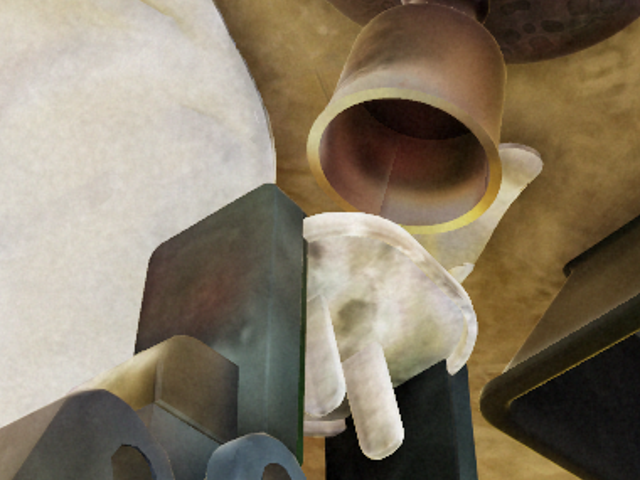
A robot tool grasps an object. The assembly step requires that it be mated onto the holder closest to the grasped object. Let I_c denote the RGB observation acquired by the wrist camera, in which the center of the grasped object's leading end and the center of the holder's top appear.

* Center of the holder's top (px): (403, 165)
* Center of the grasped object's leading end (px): (331, 325)
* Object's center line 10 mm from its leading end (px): (344, 379)
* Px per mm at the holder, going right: 6.7
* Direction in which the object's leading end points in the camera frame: [-0.16, -0.72, 0.67]
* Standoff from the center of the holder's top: 28.5 mm
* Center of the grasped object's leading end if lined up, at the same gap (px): (364, 310)
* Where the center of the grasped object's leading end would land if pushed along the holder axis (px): (373, 182)

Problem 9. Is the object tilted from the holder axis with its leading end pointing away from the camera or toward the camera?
Away

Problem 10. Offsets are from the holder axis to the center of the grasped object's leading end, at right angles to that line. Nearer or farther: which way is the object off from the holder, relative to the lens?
Farther

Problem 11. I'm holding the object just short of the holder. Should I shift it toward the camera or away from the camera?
I should shift it toward the camera.

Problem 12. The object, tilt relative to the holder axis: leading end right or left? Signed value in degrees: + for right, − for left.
-21

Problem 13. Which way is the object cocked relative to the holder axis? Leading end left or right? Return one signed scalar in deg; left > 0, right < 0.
21
